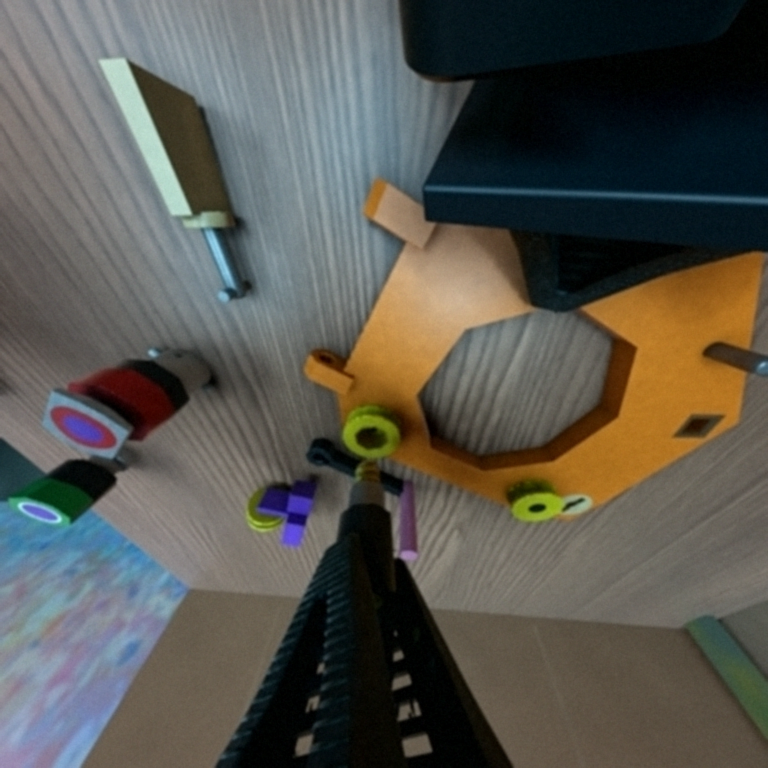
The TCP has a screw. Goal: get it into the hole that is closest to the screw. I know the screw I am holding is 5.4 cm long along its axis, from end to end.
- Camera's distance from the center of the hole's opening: 13.8 cm
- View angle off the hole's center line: 46 degrees
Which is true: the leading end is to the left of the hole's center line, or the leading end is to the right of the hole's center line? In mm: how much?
Right, 0.4 mm
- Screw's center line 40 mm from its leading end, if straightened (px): [354, 556]
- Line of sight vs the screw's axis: 47 degrees
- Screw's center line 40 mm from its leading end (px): [364, 552]
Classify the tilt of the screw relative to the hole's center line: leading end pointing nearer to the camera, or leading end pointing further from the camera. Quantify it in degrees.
Further, 5 degrees
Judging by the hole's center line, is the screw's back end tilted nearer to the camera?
Yes
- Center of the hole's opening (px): [371, 439]
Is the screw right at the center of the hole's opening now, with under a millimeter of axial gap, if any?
No
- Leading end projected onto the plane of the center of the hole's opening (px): [371, 439]
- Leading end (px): [368, 466]
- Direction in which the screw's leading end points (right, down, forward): [-0.03, -0.46, 0.89]
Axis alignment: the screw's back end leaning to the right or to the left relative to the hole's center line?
Right
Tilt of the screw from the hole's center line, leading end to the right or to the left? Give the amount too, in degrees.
Left, 5 degrees
